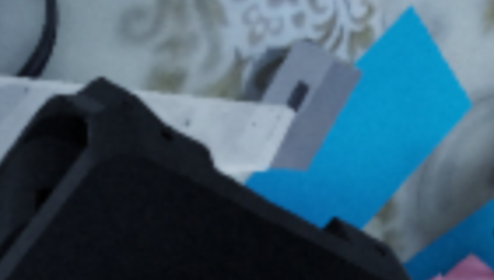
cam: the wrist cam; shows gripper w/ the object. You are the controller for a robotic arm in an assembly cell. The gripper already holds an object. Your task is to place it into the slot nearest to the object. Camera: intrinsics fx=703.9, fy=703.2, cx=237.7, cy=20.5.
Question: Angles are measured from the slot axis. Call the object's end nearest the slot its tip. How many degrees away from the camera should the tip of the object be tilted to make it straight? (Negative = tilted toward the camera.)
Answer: -3.4°

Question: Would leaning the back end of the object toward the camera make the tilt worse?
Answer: Yes

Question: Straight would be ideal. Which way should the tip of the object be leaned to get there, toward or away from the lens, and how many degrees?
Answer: Toward the lens, 3.4°

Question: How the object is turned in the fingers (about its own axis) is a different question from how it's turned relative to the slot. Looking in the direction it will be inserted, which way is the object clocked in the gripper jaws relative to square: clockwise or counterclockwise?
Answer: Counterclockwise

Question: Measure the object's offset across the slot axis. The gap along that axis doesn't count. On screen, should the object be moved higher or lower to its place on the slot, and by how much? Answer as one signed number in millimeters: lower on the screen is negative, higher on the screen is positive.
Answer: +12 mm

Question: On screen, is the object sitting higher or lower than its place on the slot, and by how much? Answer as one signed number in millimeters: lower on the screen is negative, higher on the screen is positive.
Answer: -12 mm

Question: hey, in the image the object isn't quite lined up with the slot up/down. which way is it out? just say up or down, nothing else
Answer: down

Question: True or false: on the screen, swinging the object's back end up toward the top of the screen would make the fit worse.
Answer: False
